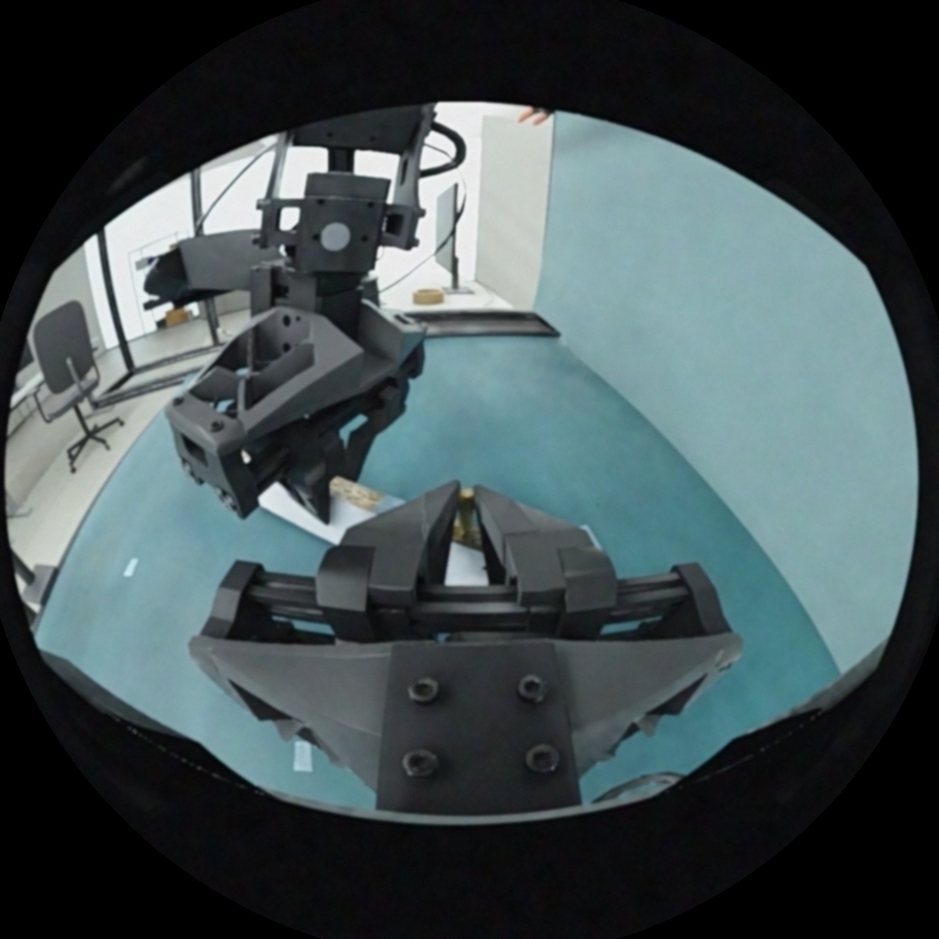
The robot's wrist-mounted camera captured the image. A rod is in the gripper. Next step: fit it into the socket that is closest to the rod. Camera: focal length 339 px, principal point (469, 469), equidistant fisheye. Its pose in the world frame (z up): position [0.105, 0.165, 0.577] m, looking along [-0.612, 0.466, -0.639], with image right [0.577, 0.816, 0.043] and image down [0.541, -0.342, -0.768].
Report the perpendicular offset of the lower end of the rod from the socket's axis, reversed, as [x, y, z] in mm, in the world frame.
[-1.5, -4.9, 0.0]
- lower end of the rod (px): (465, 526)
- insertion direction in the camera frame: [-0.04, 0.77, 0.64]
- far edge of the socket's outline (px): (456, 525)
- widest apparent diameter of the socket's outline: 16 px
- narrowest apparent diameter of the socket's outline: 12 px
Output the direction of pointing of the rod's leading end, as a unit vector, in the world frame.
[0.01, 0.01, -1.00]
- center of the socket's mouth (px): (456, 531)
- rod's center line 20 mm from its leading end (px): (466, 499)
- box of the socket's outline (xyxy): [448, 525, 464, 537]
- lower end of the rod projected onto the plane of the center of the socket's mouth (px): (465, 529)
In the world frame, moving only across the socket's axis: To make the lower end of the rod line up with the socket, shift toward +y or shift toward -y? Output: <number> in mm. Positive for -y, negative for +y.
4.9
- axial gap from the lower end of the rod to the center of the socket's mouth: 1.8 mm
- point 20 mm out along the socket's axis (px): (457, 504)
